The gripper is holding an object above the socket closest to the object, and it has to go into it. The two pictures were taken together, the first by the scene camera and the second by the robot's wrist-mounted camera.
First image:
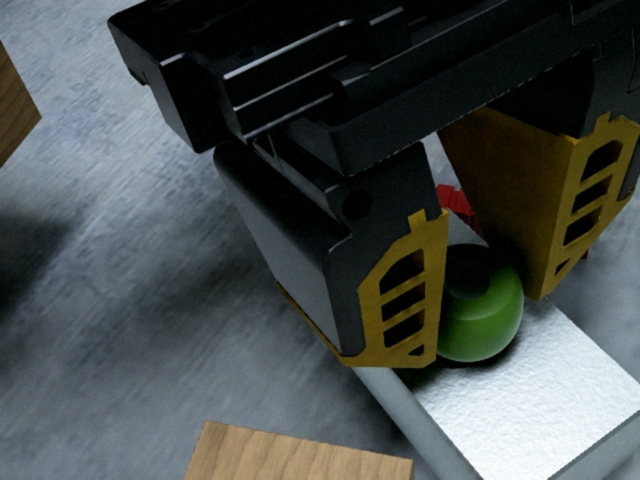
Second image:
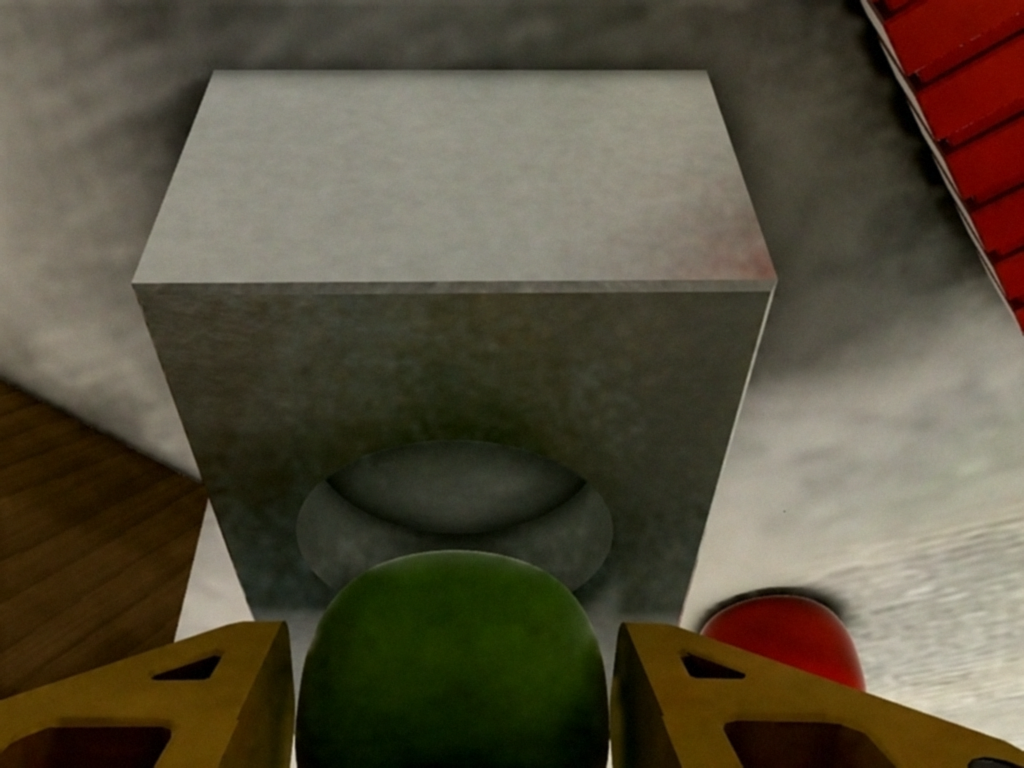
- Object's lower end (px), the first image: x=464, y=322
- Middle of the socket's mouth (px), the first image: x=451, y=318
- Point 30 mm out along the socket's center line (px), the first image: x=452, y=251
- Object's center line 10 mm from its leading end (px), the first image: x=465, y=301
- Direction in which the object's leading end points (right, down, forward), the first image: [0.12, 0.61, 0.78]
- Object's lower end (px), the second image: x=456, y=612
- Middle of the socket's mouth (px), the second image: x=455, y=541
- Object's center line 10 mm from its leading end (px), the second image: x=454, y=708
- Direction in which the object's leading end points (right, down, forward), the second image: [-0.02, -0.74, 0.67]
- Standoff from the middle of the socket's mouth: 4.8 mm
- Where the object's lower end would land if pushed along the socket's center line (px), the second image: x=457, y=571
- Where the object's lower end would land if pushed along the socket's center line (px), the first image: x=464, y=331
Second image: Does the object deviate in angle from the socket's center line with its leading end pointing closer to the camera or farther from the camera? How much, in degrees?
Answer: 1° closer
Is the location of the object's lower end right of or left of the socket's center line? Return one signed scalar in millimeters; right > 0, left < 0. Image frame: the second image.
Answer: +0.2
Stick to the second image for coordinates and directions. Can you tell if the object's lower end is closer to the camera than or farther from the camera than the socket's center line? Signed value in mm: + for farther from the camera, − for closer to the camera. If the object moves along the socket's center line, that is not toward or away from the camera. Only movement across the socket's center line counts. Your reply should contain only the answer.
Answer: +5.4
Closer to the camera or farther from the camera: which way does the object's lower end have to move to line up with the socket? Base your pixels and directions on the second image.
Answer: Closer
